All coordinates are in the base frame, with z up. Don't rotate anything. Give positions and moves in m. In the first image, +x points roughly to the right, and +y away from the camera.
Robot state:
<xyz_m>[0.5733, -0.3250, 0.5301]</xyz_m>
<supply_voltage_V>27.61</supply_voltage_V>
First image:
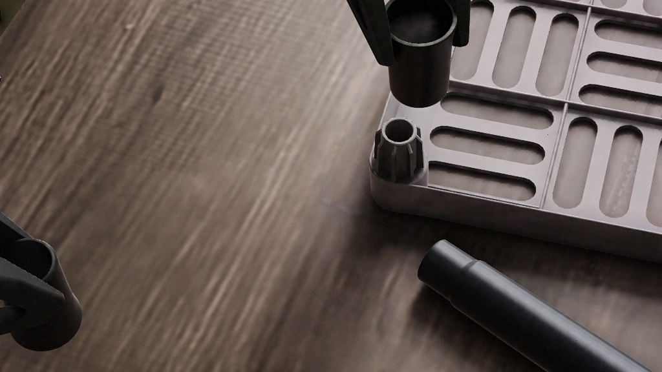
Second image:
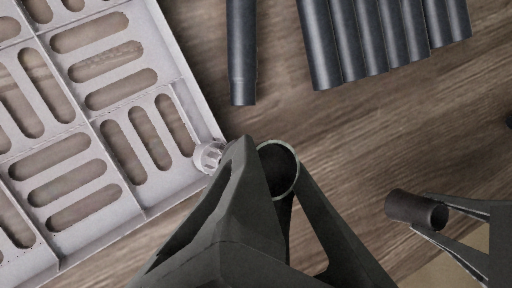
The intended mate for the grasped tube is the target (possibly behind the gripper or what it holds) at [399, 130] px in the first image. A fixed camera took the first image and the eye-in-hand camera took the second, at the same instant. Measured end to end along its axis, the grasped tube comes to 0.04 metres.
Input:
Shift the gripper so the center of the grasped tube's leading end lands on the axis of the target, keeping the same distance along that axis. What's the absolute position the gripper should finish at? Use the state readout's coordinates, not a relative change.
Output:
[0.5655, -0.3228, 0.5301]
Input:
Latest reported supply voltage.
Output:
27.61 V
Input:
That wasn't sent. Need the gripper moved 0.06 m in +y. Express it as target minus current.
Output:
[0.0000, 0.0600, 0.0000]
